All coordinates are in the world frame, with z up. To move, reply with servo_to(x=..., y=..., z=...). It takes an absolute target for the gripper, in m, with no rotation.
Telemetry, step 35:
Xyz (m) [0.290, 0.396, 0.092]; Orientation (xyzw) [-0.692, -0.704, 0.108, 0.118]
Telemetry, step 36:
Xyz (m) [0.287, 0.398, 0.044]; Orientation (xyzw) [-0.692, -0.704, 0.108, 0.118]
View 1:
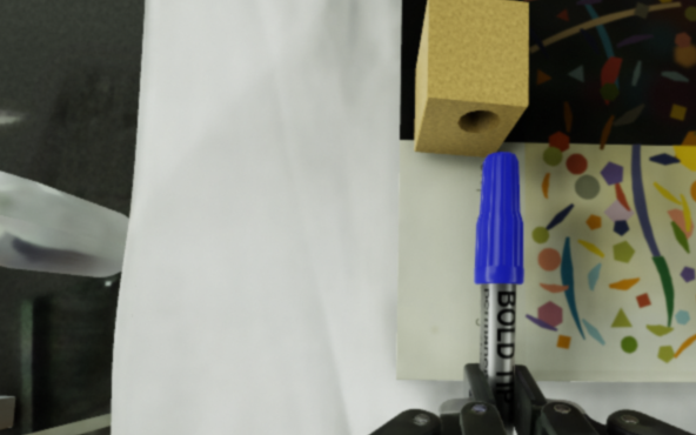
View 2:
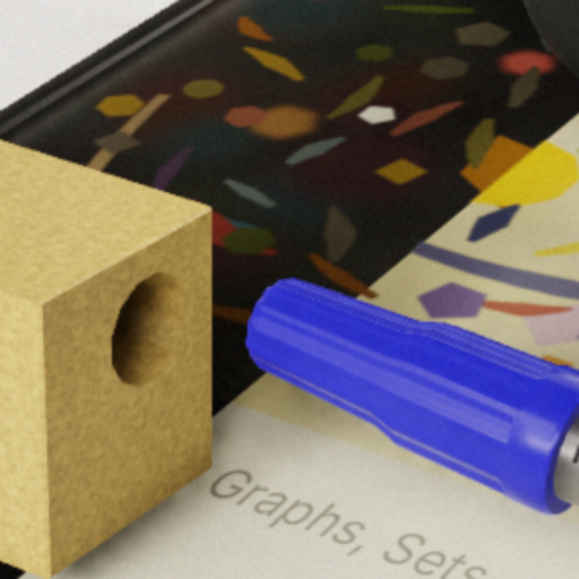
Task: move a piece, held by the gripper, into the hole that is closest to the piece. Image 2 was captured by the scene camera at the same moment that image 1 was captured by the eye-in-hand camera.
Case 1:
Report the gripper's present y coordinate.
0.398 m
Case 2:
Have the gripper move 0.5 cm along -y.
servo_to(x=0.287, y=0.393, z=0.044)
